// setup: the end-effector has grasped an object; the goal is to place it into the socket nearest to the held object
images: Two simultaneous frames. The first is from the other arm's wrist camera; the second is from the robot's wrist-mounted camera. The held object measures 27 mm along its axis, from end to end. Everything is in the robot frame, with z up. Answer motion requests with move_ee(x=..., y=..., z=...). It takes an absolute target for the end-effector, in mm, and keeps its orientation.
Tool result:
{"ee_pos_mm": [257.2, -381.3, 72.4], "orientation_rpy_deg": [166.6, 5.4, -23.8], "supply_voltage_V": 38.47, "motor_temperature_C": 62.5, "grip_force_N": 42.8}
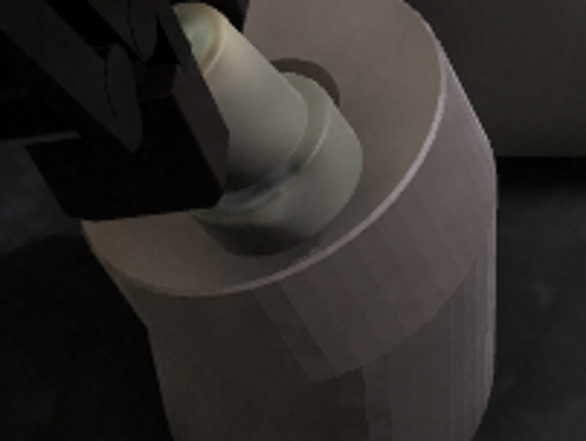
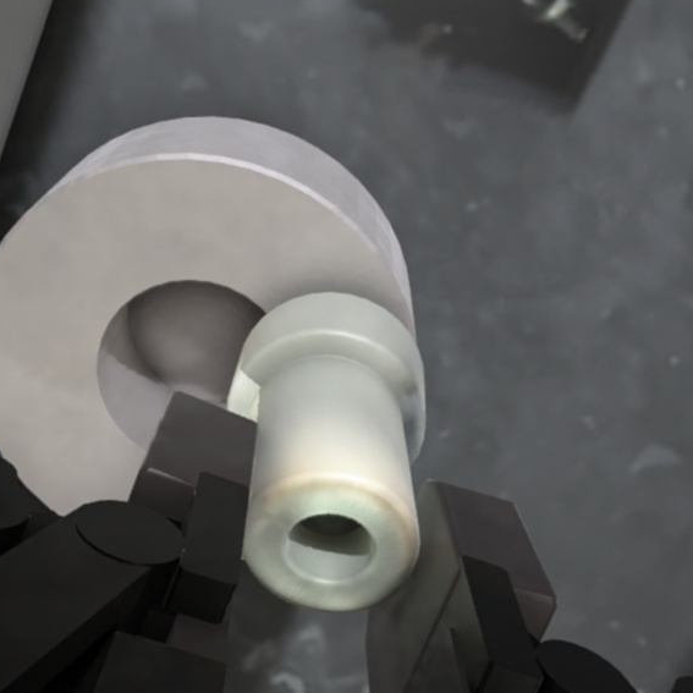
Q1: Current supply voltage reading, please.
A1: 38.47 V
